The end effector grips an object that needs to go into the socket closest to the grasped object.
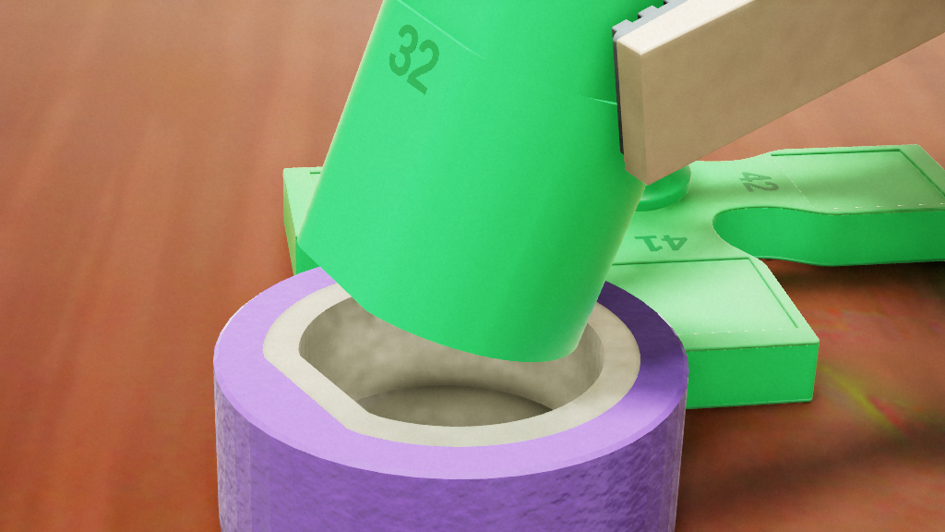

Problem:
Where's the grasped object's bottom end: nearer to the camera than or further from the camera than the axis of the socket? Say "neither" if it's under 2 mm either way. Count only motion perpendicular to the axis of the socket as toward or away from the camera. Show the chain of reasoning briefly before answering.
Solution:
Leading end at (439, 285), socket at (451, 348)
Gap along the axis ≈ 11.3 mm
Pushed straight in, it lands at (438, 356)
Its miss has a component of 8.5 px nearer to the camera
Scale that way ≈ 3.32 px/mm
Offset = 8.5 / 3.32 = 2.6 mm
Answer: Nearer
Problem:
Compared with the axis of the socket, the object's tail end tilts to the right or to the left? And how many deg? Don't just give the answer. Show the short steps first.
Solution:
Leading end at (439, 285)
30 mm back along its center line: (516, 90)
If it were straight, that would be at (444, 83)
The difference has a component of 73.1 px to the right
At about 7.47 px/mm, that's 73.1 / 7.47 = 9.8 mm
Its tail end leans asin(9.8 / 30) = 19° that way, so its leading end points to the left
Answer: 19 degrees right
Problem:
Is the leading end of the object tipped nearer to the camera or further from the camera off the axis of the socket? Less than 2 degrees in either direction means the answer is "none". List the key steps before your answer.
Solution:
If it were straight, the object would be seen about 64° from end-on
It's seen about 70° from end-on
Its tail end leans 70 - 64 = 6° further from the camera, so its leading end points nearer to the camera
Answer: Nearer
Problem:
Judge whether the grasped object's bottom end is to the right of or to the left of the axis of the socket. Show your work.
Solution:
Leading end at (439, 285), socket at (451, 348)
Gap along the axis ≈ 11.3 mm
Pushed straight in, it lands at (438, 356)
Its miss has a component of 13.6 px to the left
Scale that way ≈ 6.98 px/mm
Offset = 13.6 / 6.98 = 1.9 mm
Answer: Left
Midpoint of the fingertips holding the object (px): (509, 31)
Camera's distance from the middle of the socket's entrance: 26.5 cm
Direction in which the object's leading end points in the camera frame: [-0.35, 0.88, 0.32]
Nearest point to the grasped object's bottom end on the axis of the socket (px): (453, 278)
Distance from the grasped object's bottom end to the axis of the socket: 3.2 mm
